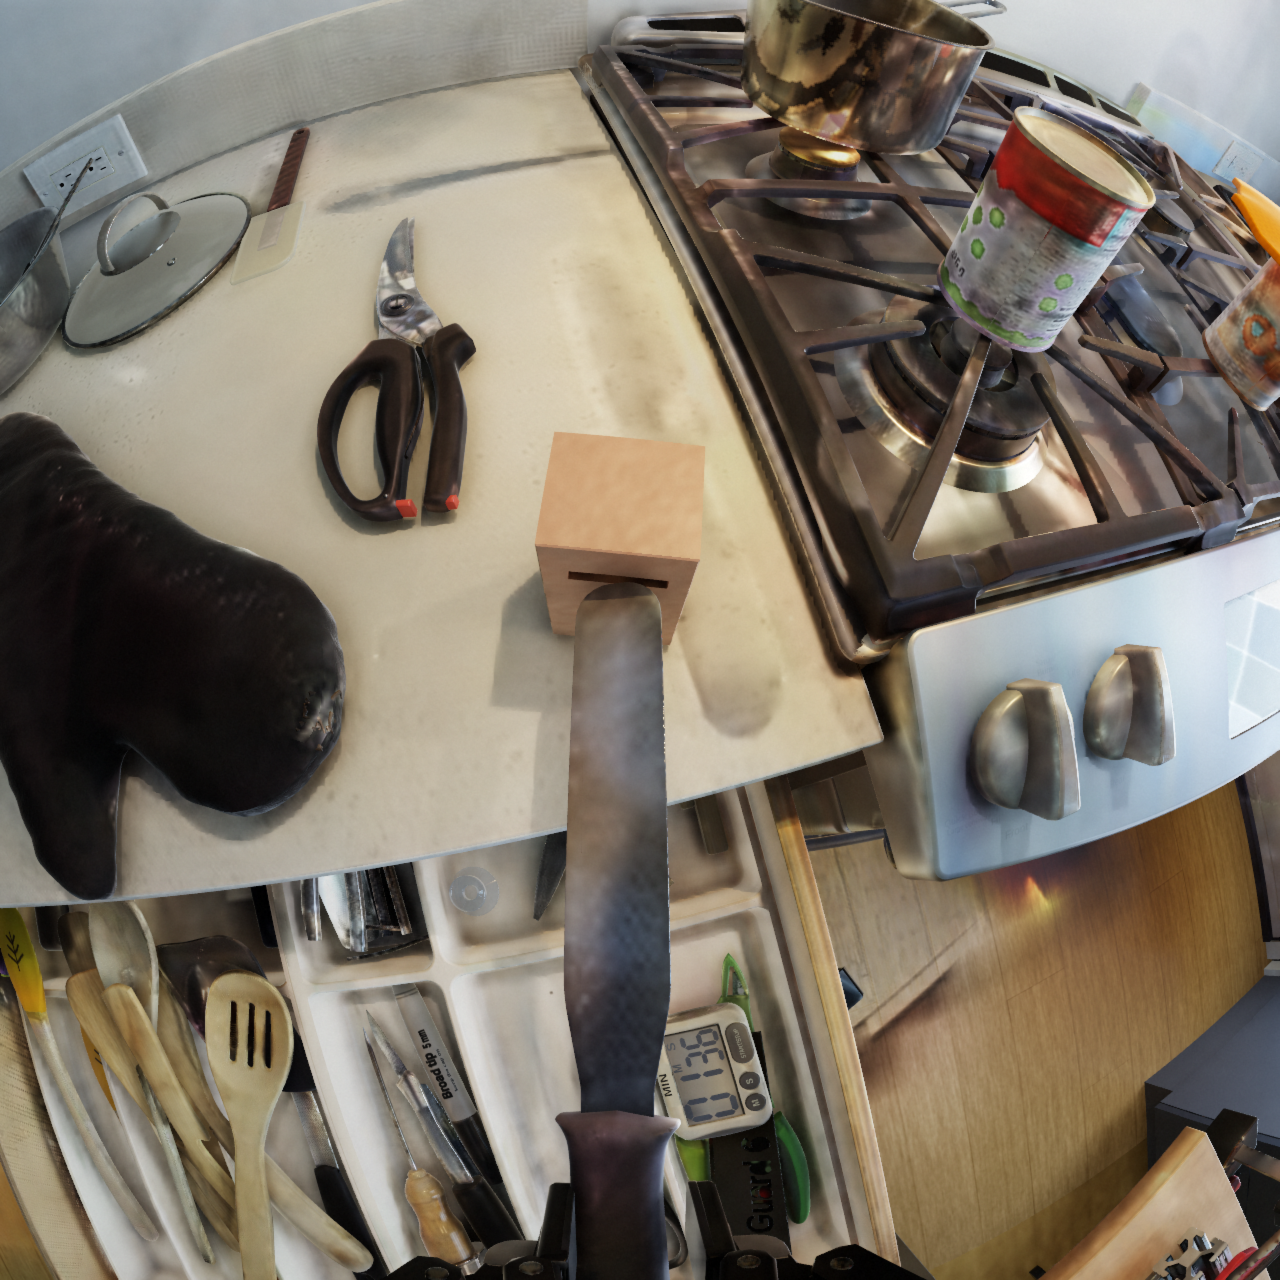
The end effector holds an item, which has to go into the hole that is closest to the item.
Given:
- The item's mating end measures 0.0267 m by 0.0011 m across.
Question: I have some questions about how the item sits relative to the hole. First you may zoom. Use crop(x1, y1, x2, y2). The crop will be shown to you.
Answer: crop(450, 530, 820, 900)
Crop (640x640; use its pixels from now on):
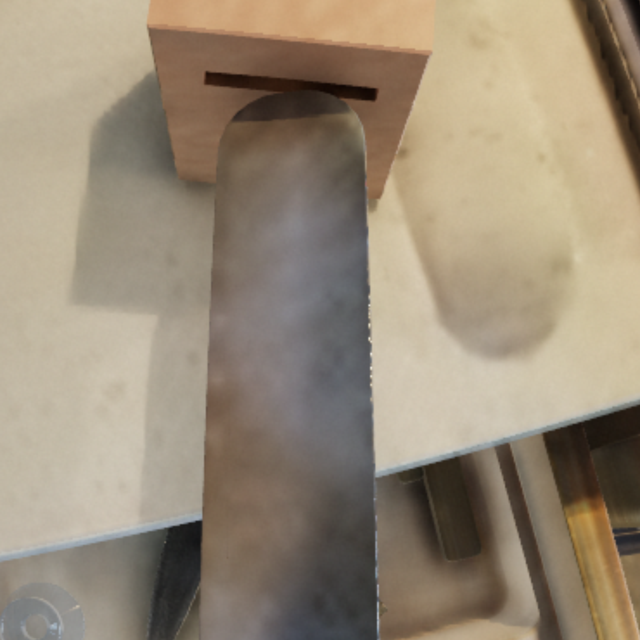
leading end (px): [289, 92]
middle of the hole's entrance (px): [289, 86]
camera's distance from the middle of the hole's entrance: 20.1 cm
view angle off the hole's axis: 67°
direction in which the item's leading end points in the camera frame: [-0.02, -0.90, 0.43]
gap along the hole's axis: 1.5 mm
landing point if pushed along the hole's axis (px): [290, 85]

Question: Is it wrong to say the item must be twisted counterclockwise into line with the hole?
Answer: Yes

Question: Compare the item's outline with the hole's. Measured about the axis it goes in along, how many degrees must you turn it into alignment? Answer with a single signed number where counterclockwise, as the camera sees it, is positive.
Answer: -15 degrees

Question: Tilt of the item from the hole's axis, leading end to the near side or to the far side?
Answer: far side

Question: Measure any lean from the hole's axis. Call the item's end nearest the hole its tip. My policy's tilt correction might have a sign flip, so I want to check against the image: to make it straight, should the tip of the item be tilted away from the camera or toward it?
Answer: The tip should be tilted toward the camera.

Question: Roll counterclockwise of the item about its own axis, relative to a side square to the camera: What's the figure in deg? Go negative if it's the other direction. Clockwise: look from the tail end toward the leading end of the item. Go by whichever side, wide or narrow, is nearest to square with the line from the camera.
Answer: 13

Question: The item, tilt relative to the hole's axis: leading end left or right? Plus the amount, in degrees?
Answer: 5° left
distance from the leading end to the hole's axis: 0.5 mm
